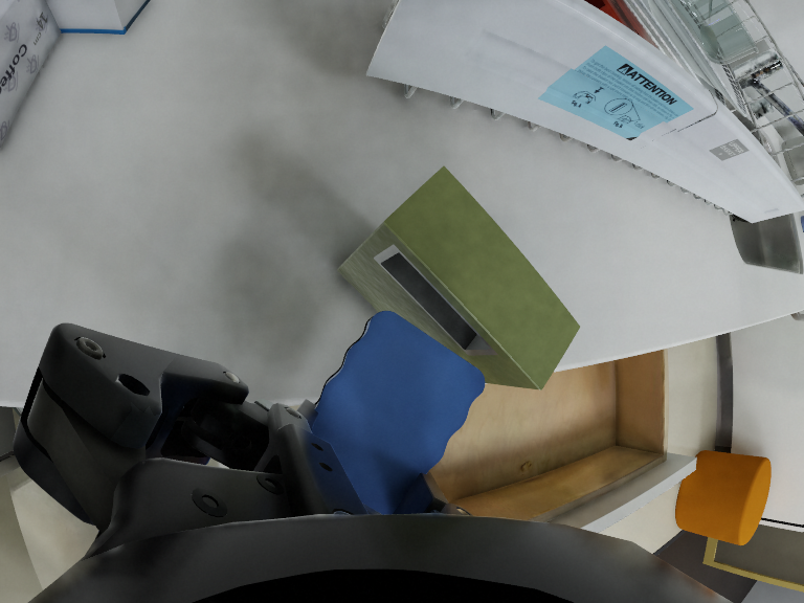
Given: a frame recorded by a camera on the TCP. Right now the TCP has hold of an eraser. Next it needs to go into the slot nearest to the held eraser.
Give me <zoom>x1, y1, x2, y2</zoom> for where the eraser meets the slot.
<zoom>260, 200, 590, 530</zoom>
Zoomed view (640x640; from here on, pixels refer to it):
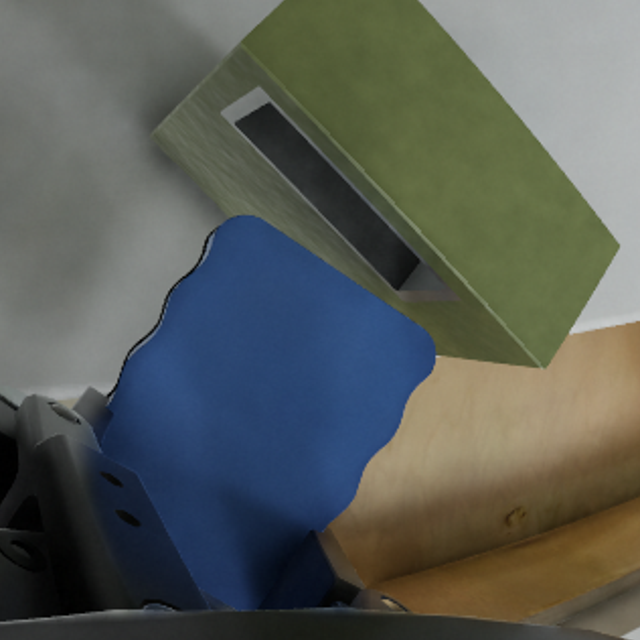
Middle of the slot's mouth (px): (339, 205)
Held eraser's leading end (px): (334, 274)
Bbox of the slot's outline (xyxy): [233, 99, 449, 291]
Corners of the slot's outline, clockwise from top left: (233, 123), (267, 99), (449, 291), (396, 291)
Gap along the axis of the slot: 10.5 mm
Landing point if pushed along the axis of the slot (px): (364, 238)

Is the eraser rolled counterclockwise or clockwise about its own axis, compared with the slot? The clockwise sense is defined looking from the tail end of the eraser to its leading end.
Counterclockwise

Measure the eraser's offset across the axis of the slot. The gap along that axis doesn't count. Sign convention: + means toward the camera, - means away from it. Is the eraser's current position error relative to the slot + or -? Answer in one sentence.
The error is -.

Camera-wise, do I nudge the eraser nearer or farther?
nearer

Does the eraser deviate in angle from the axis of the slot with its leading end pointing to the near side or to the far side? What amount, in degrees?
8 degrees to the near side

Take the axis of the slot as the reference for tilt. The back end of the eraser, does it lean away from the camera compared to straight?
Yes

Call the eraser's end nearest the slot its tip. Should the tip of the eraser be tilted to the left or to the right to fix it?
The tip should be tilted to the right.
